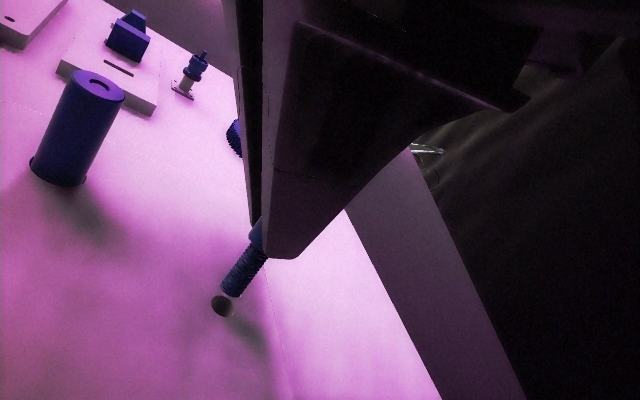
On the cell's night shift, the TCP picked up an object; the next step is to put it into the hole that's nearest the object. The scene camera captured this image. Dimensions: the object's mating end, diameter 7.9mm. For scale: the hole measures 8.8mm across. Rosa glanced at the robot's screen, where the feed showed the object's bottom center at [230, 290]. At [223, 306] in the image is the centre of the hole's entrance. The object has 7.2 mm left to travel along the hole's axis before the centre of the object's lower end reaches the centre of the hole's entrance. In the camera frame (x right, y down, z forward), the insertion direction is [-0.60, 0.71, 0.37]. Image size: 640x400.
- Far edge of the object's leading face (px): [233, 286]
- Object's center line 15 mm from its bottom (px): [255, 256]
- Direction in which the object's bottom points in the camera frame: [-0.59, 0.79, 0.15]
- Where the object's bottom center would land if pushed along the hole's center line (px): [219, 303]
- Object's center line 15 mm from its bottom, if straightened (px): [253, 261]
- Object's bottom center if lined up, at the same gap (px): [234, 293]
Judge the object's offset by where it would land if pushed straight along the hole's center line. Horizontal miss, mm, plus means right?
-1.7 mm
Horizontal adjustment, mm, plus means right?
1.7 mm
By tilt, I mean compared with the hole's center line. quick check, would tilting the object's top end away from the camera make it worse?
yes
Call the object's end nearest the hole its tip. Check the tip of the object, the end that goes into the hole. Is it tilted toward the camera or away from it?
Toward the camera
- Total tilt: 13.1°
